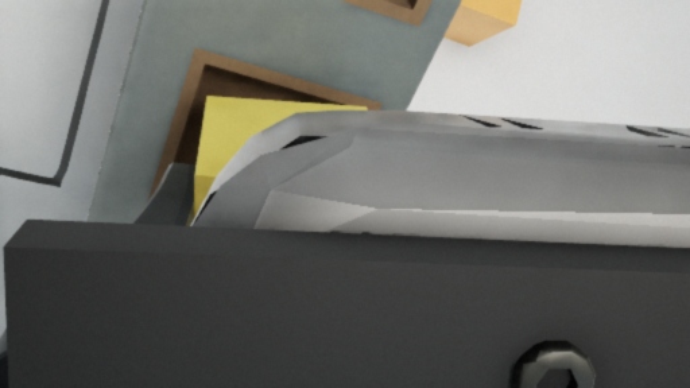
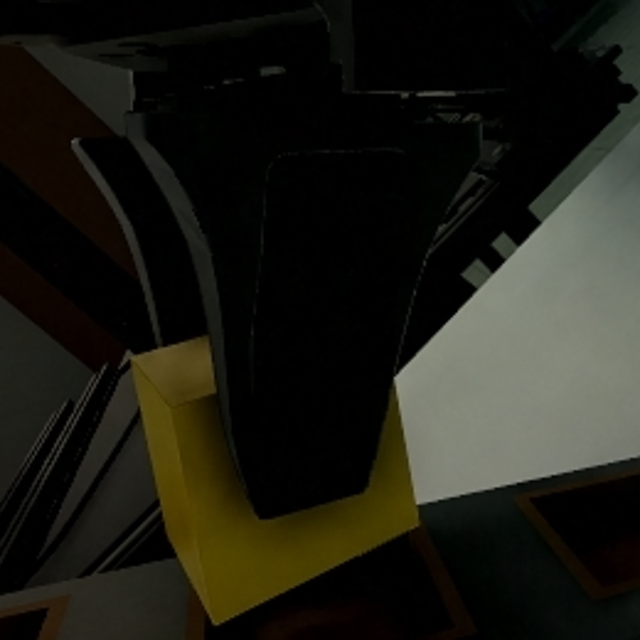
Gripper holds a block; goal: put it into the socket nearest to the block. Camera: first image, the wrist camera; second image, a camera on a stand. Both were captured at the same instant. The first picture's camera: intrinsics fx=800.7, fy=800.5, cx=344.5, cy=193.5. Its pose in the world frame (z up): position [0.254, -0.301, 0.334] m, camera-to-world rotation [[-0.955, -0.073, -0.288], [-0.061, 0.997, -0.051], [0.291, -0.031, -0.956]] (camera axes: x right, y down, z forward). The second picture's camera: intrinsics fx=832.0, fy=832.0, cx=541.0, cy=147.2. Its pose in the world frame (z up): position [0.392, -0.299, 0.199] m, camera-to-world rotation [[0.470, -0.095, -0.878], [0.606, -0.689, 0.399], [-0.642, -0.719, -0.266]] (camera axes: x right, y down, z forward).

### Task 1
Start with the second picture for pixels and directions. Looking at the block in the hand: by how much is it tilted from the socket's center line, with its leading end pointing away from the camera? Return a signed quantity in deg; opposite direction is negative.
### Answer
3
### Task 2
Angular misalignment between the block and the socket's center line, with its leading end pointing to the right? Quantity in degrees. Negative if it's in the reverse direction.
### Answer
6
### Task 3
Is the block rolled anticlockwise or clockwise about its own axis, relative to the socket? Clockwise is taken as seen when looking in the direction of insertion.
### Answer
Anticlockwise
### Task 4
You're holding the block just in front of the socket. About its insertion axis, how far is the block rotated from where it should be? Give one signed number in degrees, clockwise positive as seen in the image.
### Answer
-14°
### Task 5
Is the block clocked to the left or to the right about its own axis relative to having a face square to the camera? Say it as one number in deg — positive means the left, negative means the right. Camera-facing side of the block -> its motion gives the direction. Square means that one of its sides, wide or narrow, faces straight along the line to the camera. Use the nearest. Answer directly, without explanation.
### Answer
-13
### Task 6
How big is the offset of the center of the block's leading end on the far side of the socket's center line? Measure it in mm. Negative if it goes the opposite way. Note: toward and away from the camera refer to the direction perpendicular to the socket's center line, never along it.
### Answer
3.4
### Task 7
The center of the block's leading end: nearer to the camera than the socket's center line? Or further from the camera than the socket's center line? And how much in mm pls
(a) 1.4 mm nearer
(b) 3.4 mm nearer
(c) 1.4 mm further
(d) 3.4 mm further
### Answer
d
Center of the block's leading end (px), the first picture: (281,171)
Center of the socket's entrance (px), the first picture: (261,154)
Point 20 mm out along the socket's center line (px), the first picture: (262,199)
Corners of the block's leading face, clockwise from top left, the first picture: (206,95), (367,106), (348,239), (202,232)
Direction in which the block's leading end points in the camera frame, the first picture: [-0.09, -0.51, 0.86]
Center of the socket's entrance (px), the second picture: (322,597)
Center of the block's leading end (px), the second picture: (290,531)
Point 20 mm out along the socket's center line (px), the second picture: (315,501)
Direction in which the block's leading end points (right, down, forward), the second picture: [0.14, 0.98, 0.11]
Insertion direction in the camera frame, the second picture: [0.06, 1.00, 0.03]
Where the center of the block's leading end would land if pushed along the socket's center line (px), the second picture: (294,594)
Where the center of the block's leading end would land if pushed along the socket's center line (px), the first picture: (280,143)
